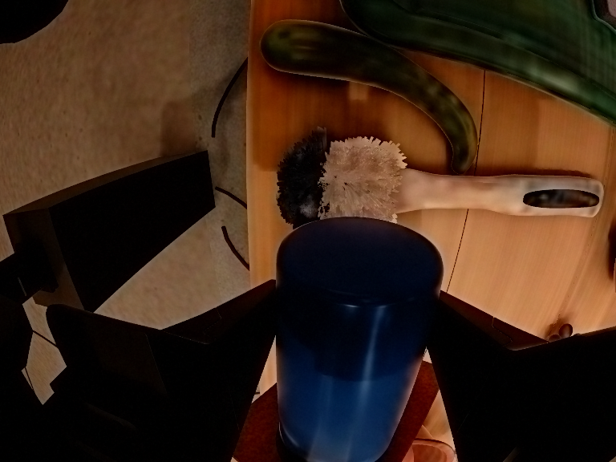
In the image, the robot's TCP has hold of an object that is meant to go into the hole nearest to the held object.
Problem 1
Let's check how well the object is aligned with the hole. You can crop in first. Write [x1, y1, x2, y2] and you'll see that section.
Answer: [210, 122, 550, 462]
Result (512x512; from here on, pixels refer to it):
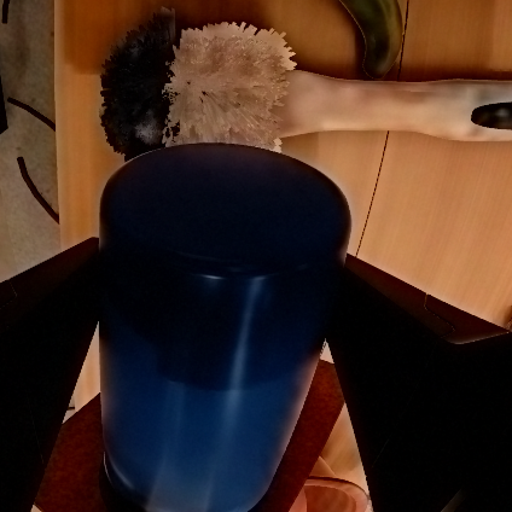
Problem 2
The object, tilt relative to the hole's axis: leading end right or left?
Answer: left
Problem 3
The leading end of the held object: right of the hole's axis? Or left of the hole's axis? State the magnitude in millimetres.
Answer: right, 3 mm
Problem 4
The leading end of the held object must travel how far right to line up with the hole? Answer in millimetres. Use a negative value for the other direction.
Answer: -3
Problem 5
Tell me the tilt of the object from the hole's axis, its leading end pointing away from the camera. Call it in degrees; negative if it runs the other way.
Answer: 3
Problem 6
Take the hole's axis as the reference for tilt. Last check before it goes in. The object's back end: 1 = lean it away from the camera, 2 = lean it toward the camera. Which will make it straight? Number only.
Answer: 1
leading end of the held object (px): [190, 453]
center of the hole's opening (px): [180, 474]
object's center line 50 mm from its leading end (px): [205, 369]
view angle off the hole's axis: 28°
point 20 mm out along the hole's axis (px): [183, 448]
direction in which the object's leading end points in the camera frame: [-0.01, 0.91, 0.42]
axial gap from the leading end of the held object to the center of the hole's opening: 17 mm
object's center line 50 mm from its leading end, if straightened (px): [200, 361]
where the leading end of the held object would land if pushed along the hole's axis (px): [188, 474]
